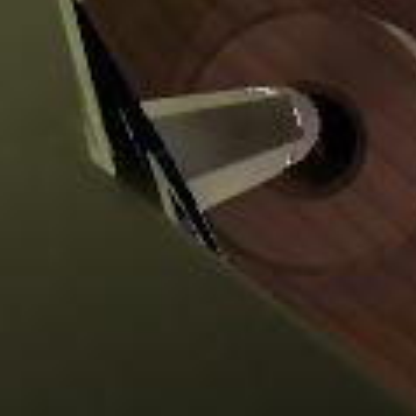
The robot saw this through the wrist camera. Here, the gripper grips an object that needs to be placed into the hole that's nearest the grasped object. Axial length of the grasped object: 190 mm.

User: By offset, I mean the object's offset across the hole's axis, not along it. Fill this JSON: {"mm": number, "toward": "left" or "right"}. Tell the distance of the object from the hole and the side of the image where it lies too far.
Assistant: {"mm": 2.1, "toward": "left"}
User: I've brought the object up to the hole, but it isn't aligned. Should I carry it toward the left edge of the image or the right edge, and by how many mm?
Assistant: The right edge, 2.1 mm
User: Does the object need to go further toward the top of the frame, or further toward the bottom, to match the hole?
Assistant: Further toward the bottom
